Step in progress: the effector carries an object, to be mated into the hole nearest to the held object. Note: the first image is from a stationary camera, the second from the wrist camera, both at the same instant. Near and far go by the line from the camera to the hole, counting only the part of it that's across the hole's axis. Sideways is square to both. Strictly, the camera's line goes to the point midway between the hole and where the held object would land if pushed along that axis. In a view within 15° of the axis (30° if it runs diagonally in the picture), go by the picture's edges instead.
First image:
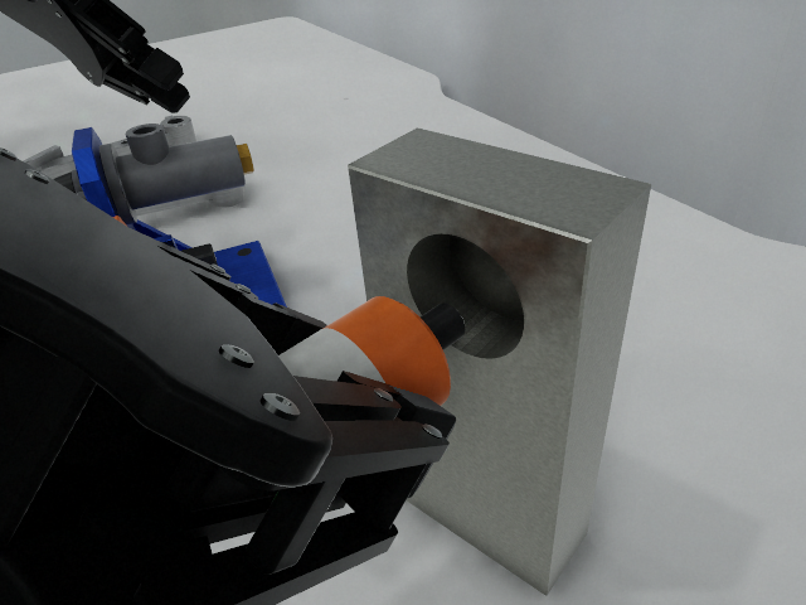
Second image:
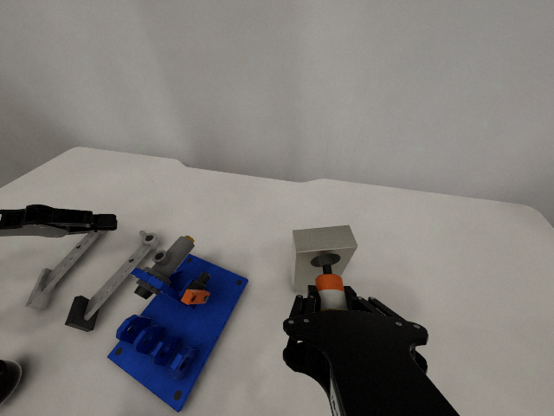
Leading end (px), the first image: (452, 319)
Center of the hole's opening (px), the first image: (461, 298)
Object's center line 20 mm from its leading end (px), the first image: (385, 365)
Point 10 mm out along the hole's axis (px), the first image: (434, 321)
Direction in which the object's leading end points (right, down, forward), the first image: [0.74, -0.47, 0.49]
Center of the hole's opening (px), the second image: (325, 260)
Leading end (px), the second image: (326, 265)
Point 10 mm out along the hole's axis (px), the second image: (327, 269)
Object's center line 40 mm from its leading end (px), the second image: (331, 307)
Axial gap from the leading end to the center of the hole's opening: 4.6 mm
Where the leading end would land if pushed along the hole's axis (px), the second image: (325, 261)
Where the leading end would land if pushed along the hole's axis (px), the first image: (464, 308)

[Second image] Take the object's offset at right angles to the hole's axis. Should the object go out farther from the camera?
No

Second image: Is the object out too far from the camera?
Yes

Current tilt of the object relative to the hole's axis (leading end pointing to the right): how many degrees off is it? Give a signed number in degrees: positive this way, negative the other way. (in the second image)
7.7

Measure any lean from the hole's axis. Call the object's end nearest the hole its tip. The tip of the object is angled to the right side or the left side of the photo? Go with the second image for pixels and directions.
It is angled to the right side.

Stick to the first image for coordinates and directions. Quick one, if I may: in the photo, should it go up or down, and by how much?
Up, 2.2 mm
